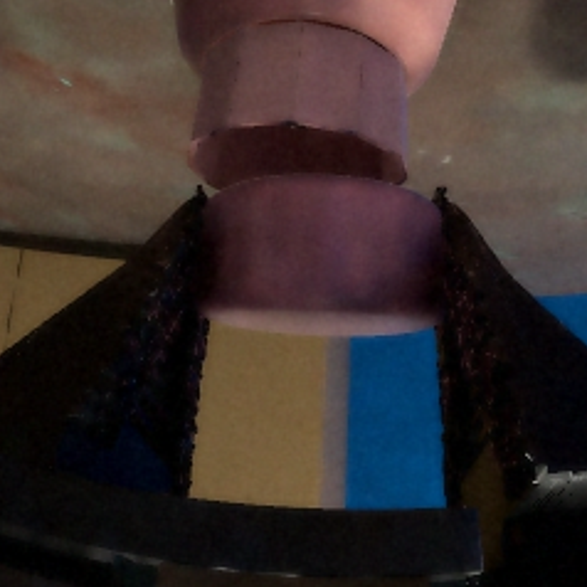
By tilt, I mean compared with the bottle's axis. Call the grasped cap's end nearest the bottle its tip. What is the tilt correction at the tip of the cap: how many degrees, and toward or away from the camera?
2° away from the camera
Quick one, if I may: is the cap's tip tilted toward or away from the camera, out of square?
Toward
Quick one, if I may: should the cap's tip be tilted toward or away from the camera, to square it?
Away
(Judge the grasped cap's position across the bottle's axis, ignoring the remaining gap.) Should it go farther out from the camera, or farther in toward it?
Farther in toward the camera, 10 mm.
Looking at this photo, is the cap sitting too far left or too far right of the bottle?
It's sitting too far right.
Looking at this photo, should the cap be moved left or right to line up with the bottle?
It should be moved left.
